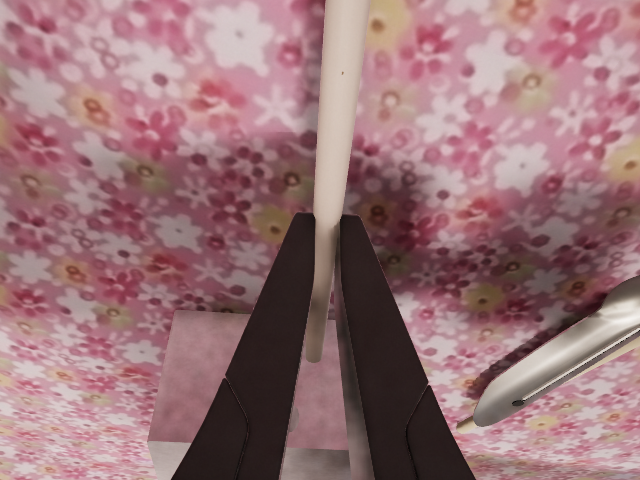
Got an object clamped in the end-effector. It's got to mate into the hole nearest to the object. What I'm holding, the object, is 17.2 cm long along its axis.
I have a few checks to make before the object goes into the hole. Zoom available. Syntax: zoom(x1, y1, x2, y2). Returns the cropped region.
zoom(160, 240, 390, 470)
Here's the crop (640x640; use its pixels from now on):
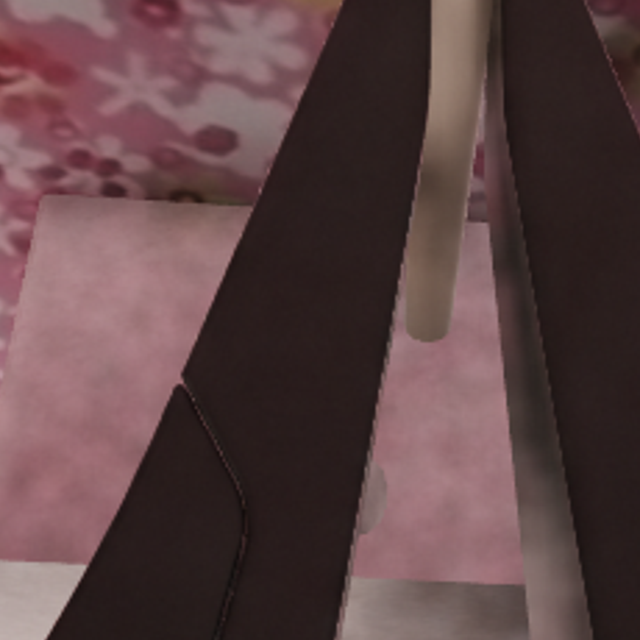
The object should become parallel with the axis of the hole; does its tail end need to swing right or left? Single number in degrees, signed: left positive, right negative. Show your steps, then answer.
Leading end at [427, 325]
30 mm back along its center line: [445, 131]
If it were straight, that would be at [466, 133]
The difference has a component of 20.3 px left
At about 12.57 px/mm, that's 20.3 / 12.57 = 1.6 mm
Its tail end leans asin(1.6 / 30) = 3° that way, so its leading end points right
Answer: -3
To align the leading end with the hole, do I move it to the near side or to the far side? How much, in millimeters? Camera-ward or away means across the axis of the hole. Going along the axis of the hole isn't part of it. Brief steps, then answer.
Leading end at [427, 325], hole at [342, 493]
Gap along the axis ≈ 22.4 mm
Pushed straight in, it lands at [404, 434]
Its miss has a component of 69.2 px to the far side
Scale that way ≈ 9.17 px/mm
Offset = 69.2 / 9.17 = 7.5 mm
Answer: Near side, 7.5 mm
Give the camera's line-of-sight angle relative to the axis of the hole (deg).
24°
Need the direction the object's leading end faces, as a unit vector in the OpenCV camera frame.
[-0.06, 0.67, 0.74]
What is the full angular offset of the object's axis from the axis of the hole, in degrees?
3°
